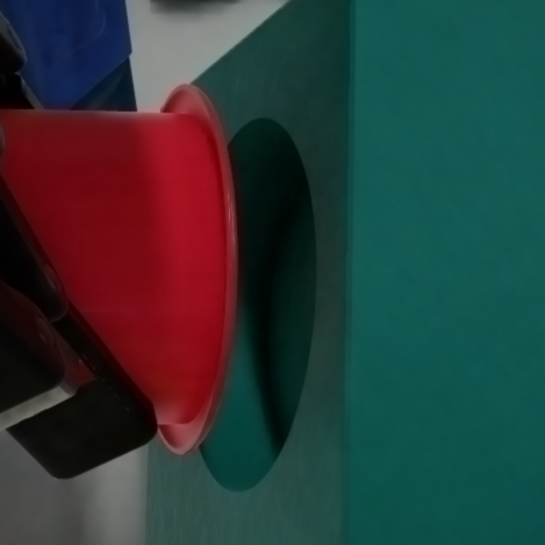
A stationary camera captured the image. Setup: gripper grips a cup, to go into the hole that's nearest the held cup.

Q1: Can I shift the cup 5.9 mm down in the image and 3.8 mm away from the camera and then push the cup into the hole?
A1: Not yet. Swing the cup's tail end 4 deg up in the image and 3 deg towards the camera, pivoting on its leading end. Then make that move, and slide it straight in.
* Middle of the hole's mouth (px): (242, 303)
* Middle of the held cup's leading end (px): (190, 269)
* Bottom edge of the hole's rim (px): (227, 489)
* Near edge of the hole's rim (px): (314, 311)
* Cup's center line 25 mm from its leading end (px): (58, 267)
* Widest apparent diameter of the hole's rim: 375 px
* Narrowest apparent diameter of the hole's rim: 128 px
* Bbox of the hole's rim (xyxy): [184, 117, 316, 492]
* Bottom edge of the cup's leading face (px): (187, 450)
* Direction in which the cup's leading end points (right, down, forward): [0.92, 0.01, 0.38]
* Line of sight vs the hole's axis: 70 deg
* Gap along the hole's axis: 12.5 mm
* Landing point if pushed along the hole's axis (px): (251, 274)
